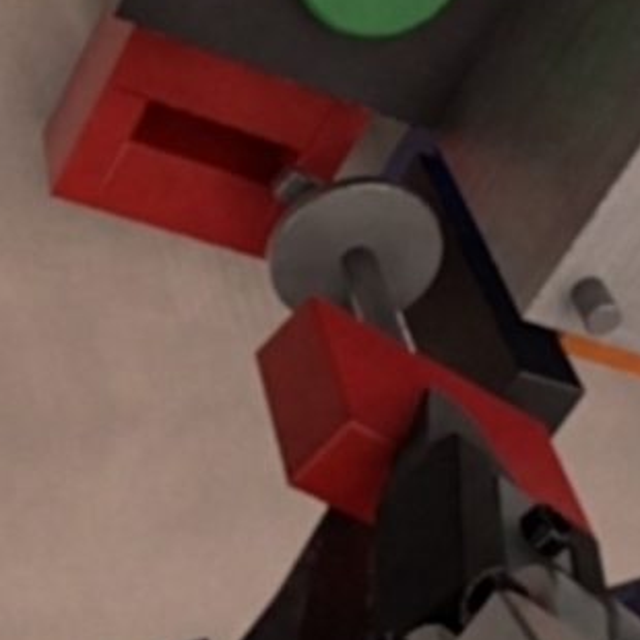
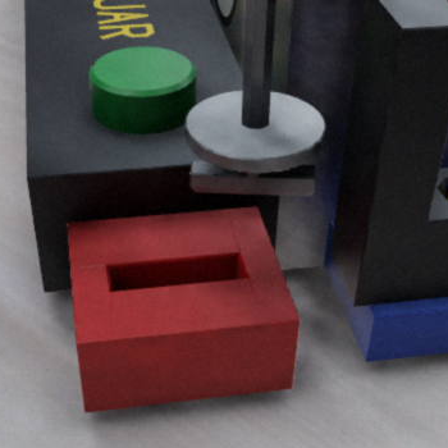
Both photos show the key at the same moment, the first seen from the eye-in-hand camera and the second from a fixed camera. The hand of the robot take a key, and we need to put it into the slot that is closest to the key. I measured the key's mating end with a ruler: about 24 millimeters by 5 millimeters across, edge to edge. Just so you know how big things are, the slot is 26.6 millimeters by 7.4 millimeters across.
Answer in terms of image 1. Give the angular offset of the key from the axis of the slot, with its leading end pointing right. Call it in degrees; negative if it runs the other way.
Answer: 0
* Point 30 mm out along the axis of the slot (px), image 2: (174, 138)
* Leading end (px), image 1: (336, 202)
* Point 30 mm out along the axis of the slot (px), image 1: (249, 258)
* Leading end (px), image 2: (252, 190)
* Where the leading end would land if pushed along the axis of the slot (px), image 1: (317, 152)
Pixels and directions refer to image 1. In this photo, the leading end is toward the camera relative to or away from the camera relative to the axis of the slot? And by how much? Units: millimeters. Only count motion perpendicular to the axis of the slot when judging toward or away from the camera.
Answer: Away, 7.0 mm
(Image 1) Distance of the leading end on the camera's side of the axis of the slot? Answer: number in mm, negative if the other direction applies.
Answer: -7.0
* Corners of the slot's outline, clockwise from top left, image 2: (107, 265), (239, 253), (246, 276), (111, 290)
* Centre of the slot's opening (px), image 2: (176, 271)
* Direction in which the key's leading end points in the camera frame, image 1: [-0.24, -0.56, 0.79]
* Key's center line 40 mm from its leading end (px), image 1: (397, 370)
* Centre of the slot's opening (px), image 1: (218, 146)
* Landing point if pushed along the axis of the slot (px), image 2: (248, 249)
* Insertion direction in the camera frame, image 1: [-0.24, -0.57, 0.79]
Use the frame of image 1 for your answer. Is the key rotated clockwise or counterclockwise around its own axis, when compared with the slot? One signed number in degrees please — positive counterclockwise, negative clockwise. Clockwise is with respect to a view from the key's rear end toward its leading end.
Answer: -13
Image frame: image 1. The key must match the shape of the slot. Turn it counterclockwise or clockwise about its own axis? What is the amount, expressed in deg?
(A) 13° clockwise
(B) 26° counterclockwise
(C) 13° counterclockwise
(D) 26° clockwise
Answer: C
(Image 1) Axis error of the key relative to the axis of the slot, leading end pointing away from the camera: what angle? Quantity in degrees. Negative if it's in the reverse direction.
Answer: 0
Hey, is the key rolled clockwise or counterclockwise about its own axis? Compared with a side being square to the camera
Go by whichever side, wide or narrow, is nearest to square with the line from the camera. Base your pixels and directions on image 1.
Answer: Counterclockwise
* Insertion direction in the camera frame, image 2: [-0.01, 0.75, 0.66]
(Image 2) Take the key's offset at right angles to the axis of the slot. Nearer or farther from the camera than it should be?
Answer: farther
